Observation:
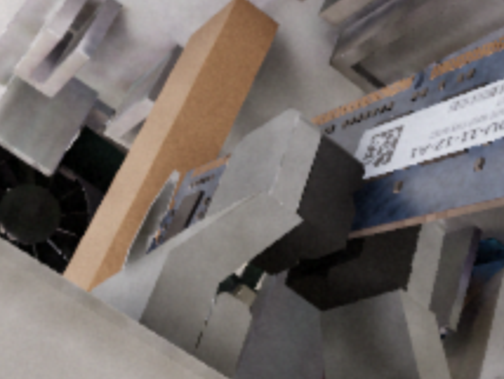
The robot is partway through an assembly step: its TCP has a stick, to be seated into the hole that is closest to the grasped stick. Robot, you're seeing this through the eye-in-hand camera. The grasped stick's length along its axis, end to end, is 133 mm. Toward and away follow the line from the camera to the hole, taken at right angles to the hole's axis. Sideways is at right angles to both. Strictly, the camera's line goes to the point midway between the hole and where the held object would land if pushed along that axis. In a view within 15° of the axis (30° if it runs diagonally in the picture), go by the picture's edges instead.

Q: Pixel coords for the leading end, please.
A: (162, 226)
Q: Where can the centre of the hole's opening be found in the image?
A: (148, 229)
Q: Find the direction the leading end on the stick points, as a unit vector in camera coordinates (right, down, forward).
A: [-0.50, 0.19, 0.85]
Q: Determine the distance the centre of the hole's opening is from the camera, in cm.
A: 20.6 cm
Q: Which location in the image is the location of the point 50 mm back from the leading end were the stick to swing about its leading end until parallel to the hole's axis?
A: (282, 167)
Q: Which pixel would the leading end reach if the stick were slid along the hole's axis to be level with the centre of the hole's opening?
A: (143, 236)
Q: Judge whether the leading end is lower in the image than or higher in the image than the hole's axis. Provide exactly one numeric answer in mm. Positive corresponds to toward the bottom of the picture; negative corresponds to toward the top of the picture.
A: 1
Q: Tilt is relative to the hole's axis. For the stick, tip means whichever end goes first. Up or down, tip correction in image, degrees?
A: Down 4°
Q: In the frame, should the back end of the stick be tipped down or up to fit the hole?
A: up
